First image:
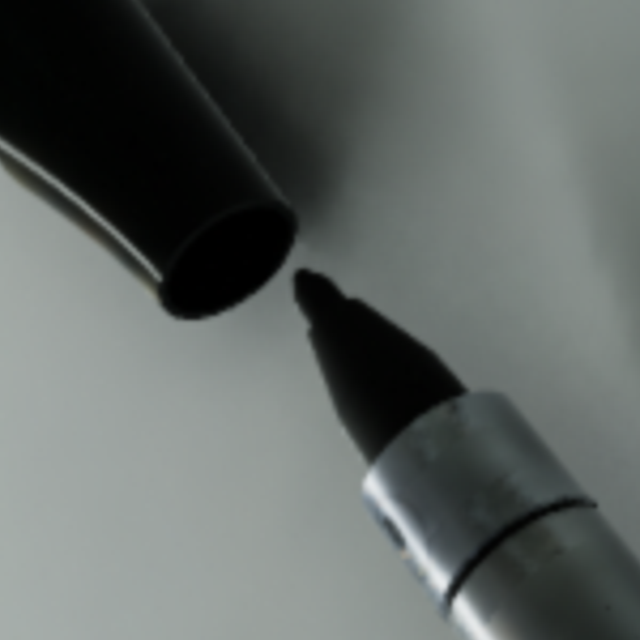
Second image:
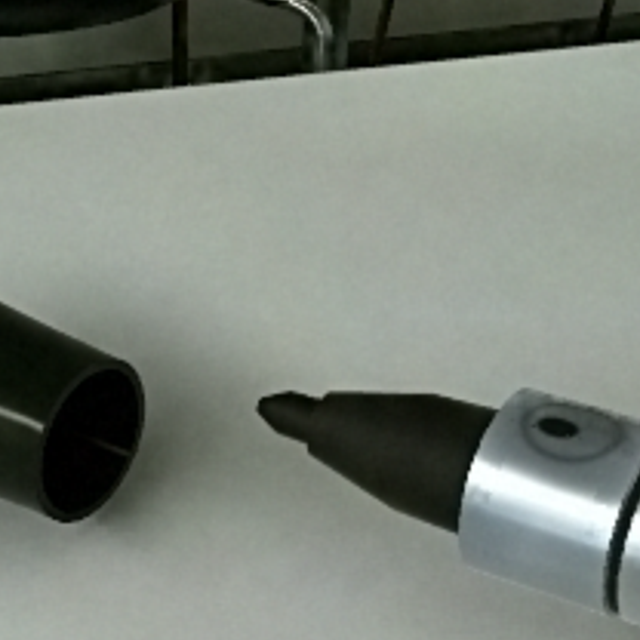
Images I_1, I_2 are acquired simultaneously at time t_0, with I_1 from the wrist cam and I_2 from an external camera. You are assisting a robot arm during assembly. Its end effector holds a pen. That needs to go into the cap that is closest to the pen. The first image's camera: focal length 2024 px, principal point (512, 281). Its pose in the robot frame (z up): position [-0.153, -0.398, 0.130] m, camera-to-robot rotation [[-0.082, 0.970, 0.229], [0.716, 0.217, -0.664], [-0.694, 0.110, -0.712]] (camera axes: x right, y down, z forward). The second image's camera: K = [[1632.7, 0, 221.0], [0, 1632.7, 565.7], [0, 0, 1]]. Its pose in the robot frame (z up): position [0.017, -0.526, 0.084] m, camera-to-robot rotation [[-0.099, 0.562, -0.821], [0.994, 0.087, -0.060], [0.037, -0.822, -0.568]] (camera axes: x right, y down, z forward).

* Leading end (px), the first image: (298, 272)
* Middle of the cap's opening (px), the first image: (228, 260)
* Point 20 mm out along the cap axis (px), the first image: (343, 404)
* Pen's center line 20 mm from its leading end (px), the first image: (416, 426)
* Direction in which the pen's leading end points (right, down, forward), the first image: [-0.56, -0.66, 0.51]
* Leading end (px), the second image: (258, 404)
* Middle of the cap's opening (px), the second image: (91, 441)
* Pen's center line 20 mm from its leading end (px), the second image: (461, 467)
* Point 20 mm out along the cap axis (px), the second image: (276, 521)
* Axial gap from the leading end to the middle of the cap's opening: 11.4 mm
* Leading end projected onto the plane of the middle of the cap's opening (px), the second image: (156, 364)
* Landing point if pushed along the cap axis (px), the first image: (231, 190)
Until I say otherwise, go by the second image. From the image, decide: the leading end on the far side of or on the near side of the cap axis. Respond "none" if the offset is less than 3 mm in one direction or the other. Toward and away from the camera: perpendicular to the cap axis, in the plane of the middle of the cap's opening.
Far side
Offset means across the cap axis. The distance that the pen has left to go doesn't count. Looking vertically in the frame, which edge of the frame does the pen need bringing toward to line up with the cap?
The bottom edge
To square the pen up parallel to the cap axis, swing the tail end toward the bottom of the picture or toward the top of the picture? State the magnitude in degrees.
Down, 4°
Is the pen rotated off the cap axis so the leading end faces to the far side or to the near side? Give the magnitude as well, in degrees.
Far side, 1°
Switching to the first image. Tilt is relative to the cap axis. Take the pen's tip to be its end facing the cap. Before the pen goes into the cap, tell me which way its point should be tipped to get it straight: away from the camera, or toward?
Toward
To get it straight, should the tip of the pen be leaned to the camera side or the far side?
Lean it 4° to the camera side.
